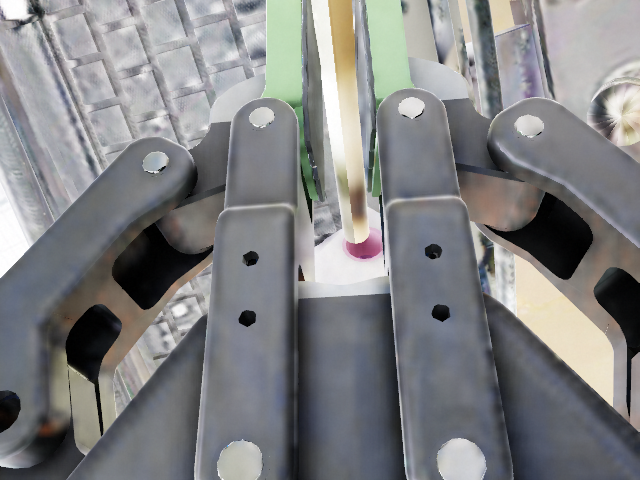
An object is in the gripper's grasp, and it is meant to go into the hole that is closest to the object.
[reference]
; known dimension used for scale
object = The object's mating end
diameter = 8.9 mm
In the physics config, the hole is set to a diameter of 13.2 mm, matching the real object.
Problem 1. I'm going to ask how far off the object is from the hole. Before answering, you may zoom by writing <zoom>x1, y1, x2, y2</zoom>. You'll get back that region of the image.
<zoom>310, 140, 440, 270</zoom>
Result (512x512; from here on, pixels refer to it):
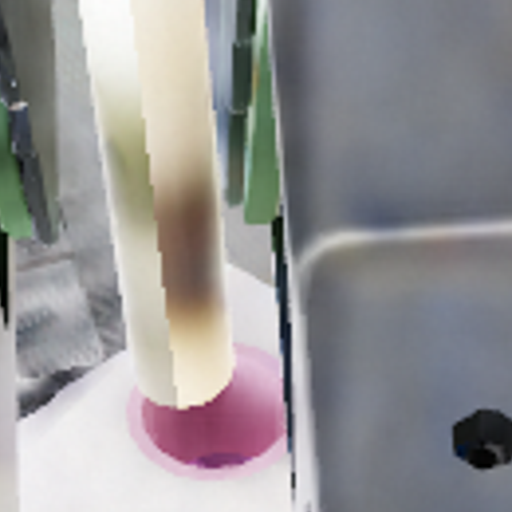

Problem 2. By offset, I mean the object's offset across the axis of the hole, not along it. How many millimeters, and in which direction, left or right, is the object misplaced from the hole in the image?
2.5 mm, left

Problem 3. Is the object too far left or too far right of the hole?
left

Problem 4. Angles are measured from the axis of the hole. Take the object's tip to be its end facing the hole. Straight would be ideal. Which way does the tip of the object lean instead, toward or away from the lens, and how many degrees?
Away from the lens, 4°

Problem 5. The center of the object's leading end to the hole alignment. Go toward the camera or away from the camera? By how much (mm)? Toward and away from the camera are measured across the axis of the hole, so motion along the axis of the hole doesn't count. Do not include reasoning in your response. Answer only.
toward, 0.1 mm
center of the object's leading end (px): (183, 366)
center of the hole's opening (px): (215, 409)
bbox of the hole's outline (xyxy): [141, 353, 289, 468]
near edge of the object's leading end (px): (186, 408)
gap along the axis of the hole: 6.2 mm
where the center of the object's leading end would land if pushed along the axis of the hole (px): (187, 410)
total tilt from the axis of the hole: 4°
